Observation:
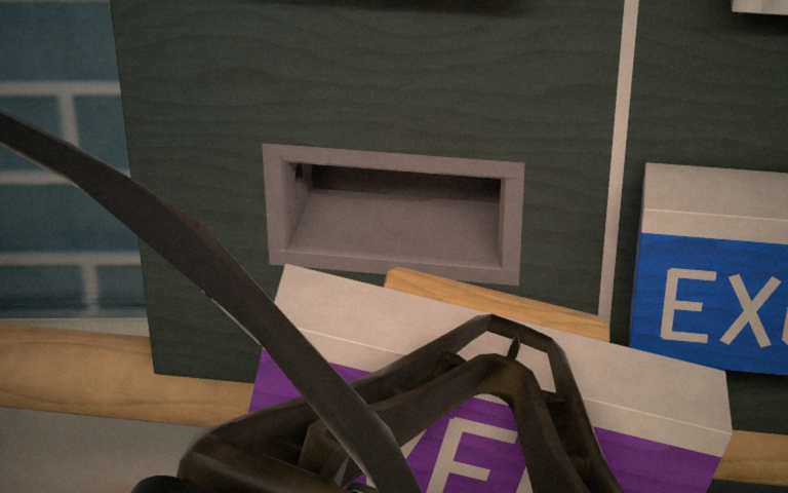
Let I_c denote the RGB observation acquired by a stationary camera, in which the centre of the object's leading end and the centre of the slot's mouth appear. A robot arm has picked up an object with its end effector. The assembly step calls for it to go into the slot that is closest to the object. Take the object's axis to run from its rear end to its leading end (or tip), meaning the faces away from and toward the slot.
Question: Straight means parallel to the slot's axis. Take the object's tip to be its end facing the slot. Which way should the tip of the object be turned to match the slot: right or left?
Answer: Right

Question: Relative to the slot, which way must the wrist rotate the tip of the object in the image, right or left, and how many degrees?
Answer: Right, 3 degrees

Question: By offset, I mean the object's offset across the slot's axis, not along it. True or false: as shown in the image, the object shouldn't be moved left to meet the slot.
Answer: False

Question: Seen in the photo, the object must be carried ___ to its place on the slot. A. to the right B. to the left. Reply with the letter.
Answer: B

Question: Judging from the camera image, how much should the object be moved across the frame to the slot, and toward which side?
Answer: 21.7 mm toward the left

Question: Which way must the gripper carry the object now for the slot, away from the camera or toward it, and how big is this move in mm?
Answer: Toward the camera, 0.8 mm.

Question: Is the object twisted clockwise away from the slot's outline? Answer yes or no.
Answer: Yes
